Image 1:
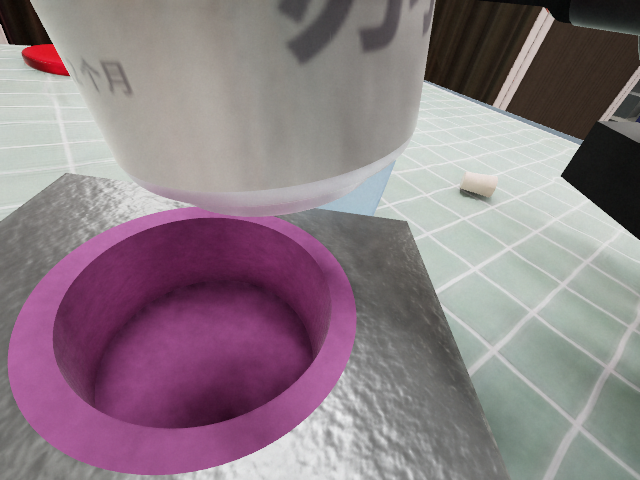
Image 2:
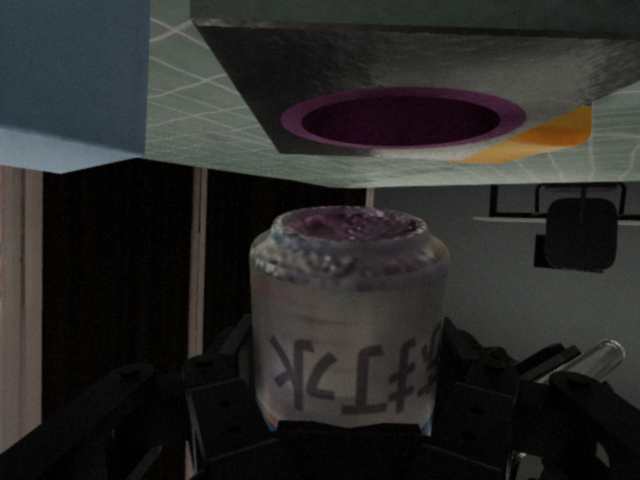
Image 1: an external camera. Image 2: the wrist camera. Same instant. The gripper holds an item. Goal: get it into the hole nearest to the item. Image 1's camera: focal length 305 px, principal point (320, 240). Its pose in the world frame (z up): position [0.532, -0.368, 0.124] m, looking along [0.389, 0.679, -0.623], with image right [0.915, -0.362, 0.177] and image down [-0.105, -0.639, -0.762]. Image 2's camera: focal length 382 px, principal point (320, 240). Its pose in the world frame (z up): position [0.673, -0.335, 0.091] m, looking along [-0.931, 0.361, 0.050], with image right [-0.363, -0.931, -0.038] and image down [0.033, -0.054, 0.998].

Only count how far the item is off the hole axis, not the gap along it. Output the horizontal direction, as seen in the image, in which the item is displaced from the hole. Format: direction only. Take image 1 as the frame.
right
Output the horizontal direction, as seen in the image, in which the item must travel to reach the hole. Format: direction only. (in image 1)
left
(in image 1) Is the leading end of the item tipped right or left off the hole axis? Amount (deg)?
Right, 13°
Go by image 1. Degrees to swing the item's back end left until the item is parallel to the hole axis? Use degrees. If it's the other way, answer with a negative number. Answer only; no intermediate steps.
-13
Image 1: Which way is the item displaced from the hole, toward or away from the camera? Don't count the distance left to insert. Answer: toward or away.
away
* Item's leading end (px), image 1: (276, 159)
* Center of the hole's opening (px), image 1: (210, 290)
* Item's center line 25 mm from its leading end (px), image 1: (257, 41)
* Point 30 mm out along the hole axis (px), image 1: (203, 197)
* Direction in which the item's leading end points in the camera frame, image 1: [0.06, 0.76, 0.65]
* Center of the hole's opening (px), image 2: (395, 127)
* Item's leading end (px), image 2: (349, 220)
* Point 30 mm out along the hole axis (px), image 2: (391, 211)
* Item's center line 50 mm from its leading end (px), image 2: (344, 354)
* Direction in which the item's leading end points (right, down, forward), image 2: [0.01, -0.96, -0.28]
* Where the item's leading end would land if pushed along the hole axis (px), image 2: (353, 115)
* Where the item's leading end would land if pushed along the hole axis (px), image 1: (267, 257)
